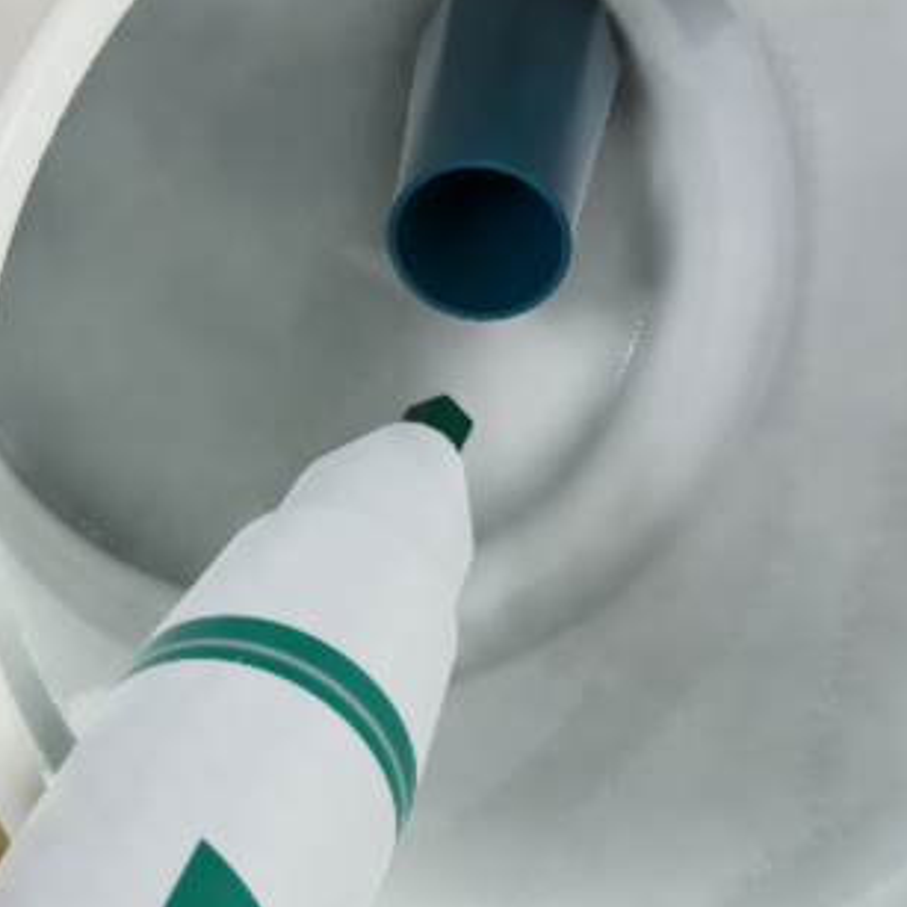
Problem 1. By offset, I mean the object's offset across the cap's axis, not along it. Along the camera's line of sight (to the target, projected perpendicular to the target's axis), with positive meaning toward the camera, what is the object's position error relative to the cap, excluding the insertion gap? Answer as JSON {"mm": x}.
{"mm": 3}
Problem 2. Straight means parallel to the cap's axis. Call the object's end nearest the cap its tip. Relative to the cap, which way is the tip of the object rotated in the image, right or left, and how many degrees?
Right, 9 degrees
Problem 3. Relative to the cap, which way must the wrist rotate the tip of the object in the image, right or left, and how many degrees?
Left, 9 degrees
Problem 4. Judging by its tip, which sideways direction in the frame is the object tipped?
Right
